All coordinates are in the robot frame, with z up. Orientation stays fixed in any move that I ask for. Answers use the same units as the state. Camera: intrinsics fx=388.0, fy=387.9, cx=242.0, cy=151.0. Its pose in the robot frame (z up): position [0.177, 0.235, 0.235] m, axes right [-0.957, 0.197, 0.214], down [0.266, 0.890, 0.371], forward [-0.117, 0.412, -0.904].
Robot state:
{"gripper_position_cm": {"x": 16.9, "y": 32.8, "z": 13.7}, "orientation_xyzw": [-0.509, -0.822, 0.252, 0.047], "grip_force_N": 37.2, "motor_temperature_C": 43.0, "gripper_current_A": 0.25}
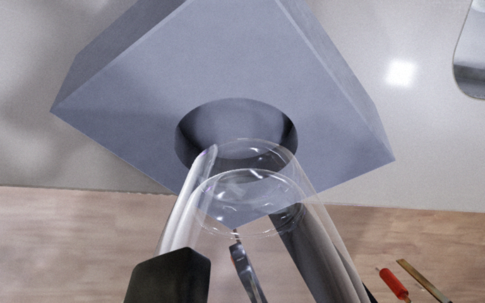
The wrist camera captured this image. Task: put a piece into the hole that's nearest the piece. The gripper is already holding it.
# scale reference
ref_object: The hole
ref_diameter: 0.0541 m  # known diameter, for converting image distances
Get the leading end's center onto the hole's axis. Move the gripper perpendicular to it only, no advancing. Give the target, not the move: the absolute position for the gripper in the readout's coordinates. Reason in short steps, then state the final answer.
Now at {"x": 16.9, "y": 32.8, "z": 13.7}
Move by {"x": 0.3, "y": -0.5, "z": 0.1}
x: 16.9 + 0.3 = 17.2
y: 32.8 - 0.5 = 32.3
z: 13.7 + 0.1 = 13.8
Answer: {"x": 17.2, "y": 32.3, "z": 13.8}
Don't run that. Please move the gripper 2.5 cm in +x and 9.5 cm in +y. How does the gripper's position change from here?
{"x": 2.5, "y": 9.5, "z": 0.0}
